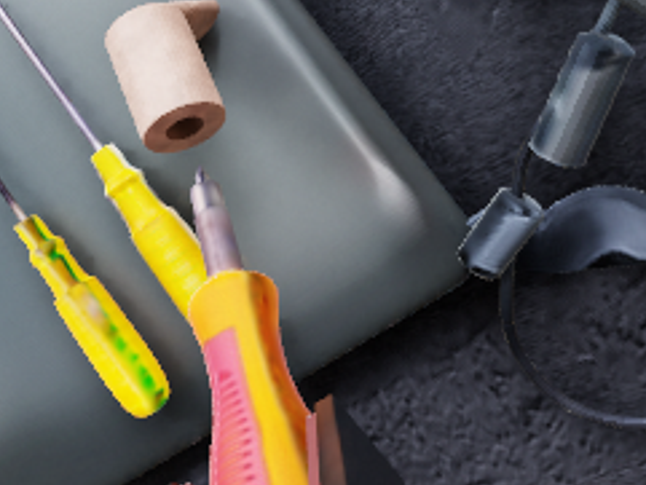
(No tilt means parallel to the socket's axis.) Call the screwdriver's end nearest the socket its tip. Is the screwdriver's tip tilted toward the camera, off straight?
No.
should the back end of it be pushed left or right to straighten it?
right
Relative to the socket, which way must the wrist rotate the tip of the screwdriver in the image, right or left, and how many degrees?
Left, 5.8 degrees
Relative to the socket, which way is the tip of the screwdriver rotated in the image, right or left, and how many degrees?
Right, 5.8 degrees
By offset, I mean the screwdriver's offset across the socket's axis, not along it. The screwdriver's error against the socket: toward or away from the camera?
Away
